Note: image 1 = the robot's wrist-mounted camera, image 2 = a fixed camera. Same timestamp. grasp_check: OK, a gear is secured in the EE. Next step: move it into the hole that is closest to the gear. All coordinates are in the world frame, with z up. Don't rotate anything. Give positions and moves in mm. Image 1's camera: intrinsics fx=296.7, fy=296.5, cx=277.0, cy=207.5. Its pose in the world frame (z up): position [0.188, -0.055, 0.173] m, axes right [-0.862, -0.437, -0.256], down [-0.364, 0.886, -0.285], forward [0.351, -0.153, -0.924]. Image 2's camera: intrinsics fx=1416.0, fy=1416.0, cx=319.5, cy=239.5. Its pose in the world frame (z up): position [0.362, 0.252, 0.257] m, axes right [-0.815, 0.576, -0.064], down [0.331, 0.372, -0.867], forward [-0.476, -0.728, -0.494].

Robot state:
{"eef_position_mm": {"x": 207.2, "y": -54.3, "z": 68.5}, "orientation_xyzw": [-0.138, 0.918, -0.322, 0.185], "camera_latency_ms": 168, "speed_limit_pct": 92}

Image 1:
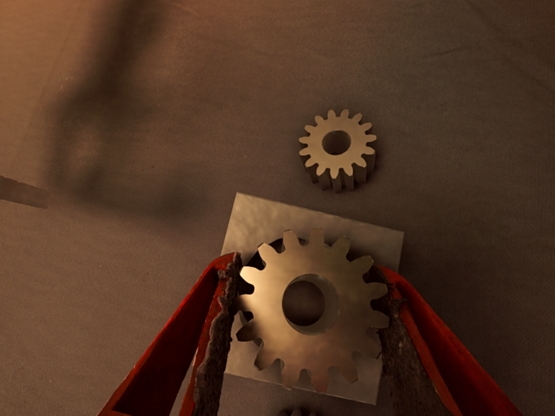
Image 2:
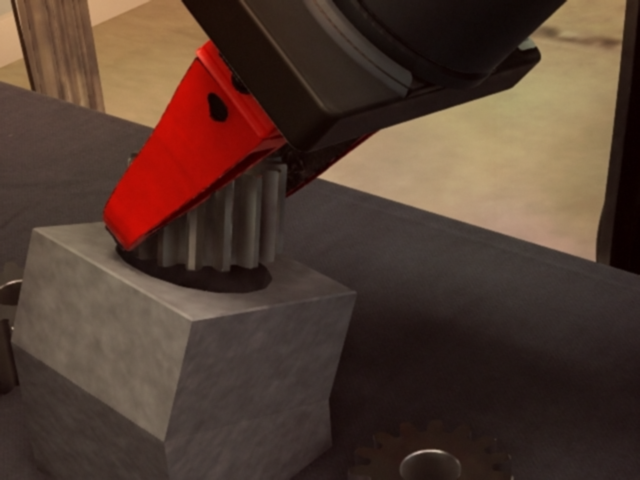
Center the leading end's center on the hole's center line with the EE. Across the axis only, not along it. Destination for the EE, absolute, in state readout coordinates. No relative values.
{"x": 208.9, "y": -55.0, "z": 69.2}
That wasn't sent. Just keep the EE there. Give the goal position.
{"x": 207.2, "y": -54.3, "z": 68.5}
